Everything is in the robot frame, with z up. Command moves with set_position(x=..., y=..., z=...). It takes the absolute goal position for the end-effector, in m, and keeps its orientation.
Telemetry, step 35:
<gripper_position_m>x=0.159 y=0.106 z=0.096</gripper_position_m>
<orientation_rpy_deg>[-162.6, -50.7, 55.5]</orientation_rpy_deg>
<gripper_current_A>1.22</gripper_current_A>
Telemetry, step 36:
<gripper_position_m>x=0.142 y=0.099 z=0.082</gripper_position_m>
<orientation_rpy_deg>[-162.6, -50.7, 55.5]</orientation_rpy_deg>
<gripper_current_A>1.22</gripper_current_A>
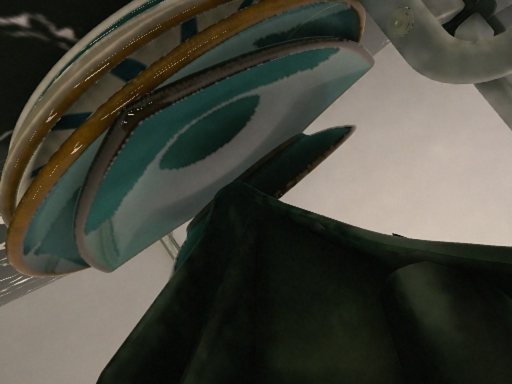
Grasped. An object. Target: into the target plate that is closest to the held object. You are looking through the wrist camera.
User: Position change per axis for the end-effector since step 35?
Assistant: x=-0.017 y=-0.007 z=-0.014

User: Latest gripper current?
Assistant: 1.22 A
